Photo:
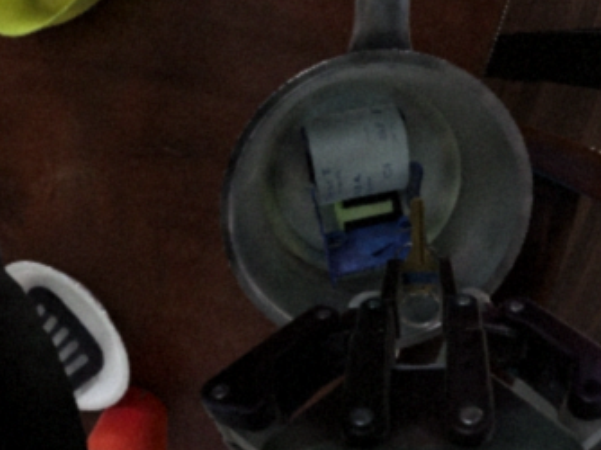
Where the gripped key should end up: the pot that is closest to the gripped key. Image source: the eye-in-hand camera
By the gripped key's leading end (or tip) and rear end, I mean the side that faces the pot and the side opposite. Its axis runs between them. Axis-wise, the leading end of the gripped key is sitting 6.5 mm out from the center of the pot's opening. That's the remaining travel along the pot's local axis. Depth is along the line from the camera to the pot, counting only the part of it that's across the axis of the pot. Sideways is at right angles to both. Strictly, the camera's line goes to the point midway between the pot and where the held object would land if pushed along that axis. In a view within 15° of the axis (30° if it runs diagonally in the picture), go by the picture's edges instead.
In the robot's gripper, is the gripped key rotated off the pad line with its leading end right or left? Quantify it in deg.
Unclear from this view: probably between 30° left and 13° right. A closer look or another angle would help.
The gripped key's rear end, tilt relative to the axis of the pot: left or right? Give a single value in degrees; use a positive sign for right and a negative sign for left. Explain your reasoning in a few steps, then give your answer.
Leading end at [418, 285]
10 mm back along its center line: [418, 296]
If it were straight, that would be at [425, 296]
The difference has a component of 5.4 px left
At about 2.13 px/mm, that's 5.4 / 2.13 = 2.5 mm
Its rear end leans asin(2.5 / 10) = 14° that way, so its leading end points right
Answer: -14
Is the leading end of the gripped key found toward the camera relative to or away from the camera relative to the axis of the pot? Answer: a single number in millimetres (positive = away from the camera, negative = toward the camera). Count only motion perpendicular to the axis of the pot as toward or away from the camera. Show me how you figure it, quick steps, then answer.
Leading end at [418, 285], pot at [388, 221]
Gap along the axis ≈ 6.5 mm
Pushed straight in, it lands at [415, 279]
Its miss has a component of 63.0 px away from the camera
Scale that way ≈ 1.8 px/mm
Offset = 63.0 / 1.8 = 35.0 mm
Answer: +35.0
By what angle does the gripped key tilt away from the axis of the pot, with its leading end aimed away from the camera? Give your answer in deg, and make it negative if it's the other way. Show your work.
Leading end at [418, 285]
10 mm back along its center line: [418, 296]
If it were straight, that would be at [425, 296]
The difference has a component of 2.6 px toward the camera
At about 1.7 px/mm, that's 2.6 / 1.7 = 1.5 mm
Its rear end leans asin(1.5 / 10) = 9° that way, so its leading end points away from the camera
Answer: +9
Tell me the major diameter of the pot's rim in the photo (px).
307 px
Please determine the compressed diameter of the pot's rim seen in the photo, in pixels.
282 px
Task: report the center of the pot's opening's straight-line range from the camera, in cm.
17.6 cm
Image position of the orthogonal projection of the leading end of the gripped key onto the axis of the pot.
[392, 226]
